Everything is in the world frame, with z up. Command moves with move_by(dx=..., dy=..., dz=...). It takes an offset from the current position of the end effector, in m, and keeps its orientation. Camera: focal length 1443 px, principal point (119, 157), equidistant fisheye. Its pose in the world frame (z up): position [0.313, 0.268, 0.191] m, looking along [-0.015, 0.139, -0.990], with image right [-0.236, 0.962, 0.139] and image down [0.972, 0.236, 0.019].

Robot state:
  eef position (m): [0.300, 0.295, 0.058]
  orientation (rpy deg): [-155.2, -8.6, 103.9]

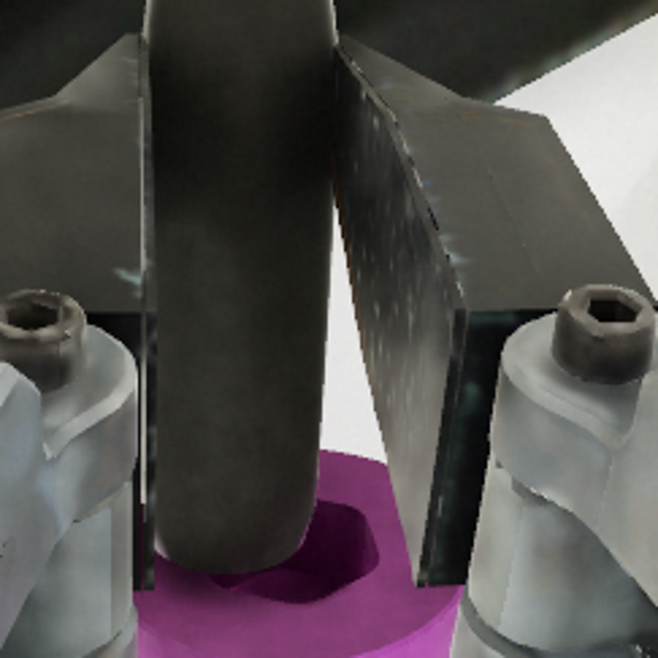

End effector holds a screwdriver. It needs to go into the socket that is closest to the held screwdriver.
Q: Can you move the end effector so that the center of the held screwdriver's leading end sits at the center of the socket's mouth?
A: move_by(dx=-0.001, dy=0.007, dz=0.001)
